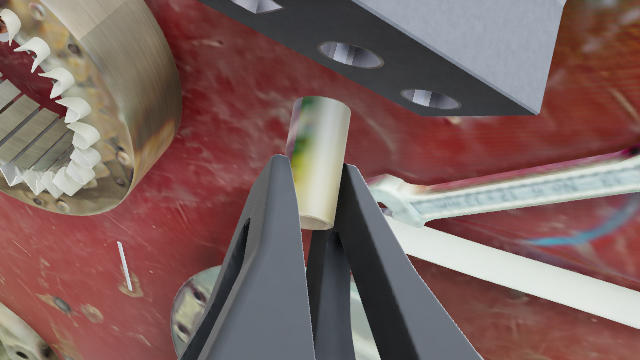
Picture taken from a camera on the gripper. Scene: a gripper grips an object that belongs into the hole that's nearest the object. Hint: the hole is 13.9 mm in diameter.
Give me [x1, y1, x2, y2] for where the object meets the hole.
[220, 0, 490, 270]
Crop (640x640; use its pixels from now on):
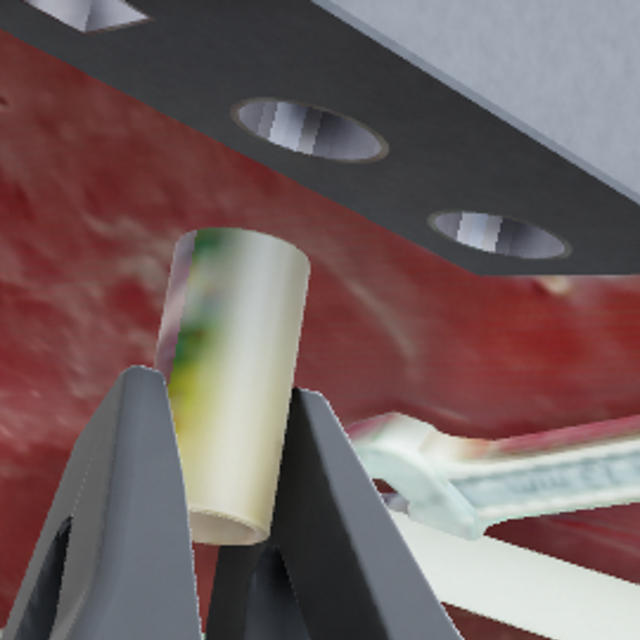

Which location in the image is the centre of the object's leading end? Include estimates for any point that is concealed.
(242, 256)

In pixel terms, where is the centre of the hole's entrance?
(309, 131)

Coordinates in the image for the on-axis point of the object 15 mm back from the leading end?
(218, 402)

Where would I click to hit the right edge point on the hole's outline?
(380, 150)

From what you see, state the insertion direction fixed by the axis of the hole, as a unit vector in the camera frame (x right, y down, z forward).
[0.25, -0.96, 0.12]

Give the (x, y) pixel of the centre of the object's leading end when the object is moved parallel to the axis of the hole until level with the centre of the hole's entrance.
(276, 132)

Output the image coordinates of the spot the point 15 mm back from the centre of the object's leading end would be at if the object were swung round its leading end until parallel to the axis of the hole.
(203, 405)

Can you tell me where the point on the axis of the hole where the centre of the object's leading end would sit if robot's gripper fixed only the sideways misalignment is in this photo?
(275, 258)

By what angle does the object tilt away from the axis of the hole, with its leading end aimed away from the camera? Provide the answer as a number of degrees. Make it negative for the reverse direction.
10

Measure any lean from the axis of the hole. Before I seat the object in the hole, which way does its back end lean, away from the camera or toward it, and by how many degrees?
Toward the camera, by 10 degrees.

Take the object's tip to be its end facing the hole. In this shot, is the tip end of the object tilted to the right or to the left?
It's tilted to the left.

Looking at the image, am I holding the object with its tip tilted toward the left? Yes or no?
Yes

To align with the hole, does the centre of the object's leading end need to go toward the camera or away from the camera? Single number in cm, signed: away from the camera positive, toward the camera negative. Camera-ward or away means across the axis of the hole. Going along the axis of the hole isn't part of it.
-0.28

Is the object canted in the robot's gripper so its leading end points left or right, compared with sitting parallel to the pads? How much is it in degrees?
0 deg

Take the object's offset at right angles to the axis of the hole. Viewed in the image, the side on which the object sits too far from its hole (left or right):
Left

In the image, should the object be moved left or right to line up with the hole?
Right
